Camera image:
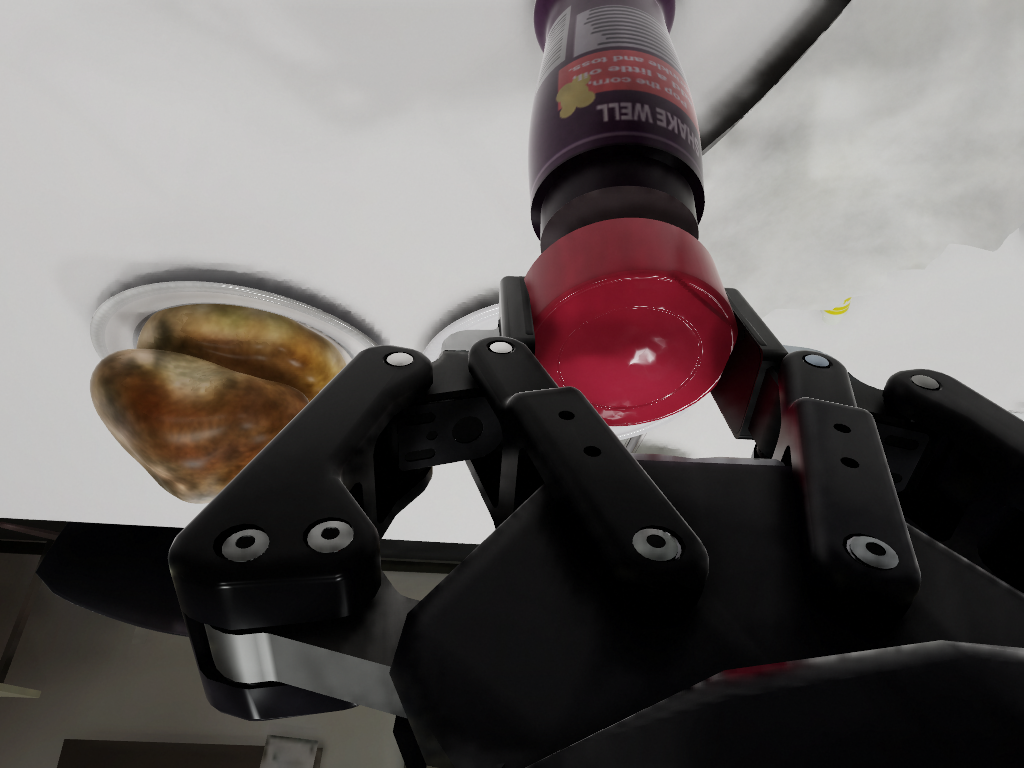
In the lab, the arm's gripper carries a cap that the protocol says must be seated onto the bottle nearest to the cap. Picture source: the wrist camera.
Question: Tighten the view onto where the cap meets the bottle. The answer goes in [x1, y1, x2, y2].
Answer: [500, 100, 860, 460]
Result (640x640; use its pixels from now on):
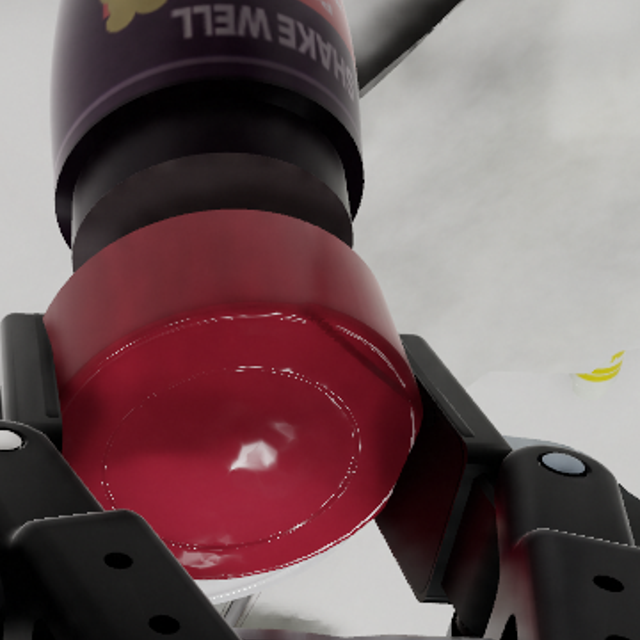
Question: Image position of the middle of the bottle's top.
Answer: (210,258)
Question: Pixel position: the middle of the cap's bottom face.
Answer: (208,359)
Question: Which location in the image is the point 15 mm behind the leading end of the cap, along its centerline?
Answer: (222,433)
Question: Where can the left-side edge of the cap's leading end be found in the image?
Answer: (34,384)
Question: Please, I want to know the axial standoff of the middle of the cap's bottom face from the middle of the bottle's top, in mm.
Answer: 21.2
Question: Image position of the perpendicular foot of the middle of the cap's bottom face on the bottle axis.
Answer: (217,371)
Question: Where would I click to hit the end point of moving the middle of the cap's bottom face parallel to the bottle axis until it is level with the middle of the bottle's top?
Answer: (201,246)
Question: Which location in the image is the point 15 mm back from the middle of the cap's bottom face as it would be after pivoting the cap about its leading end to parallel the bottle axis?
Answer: (214,449)
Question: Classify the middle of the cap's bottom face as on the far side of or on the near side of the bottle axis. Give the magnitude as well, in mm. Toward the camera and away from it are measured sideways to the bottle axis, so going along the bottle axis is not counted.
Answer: 2.9 mm to the near side
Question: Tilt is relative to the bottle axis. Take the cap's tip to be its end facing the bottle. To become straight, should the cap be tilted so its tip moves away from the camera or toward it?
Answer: It should be tilted so its tip moves toward the camera.
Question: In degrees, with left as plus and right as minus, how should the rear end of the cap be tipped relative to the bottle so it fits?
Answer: +5°
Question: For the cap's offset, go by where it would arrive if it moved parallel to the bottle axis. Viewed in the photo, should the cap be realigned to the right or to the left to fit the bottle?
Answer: Right
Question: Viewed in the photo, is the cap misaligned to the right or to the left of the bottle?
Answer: Left
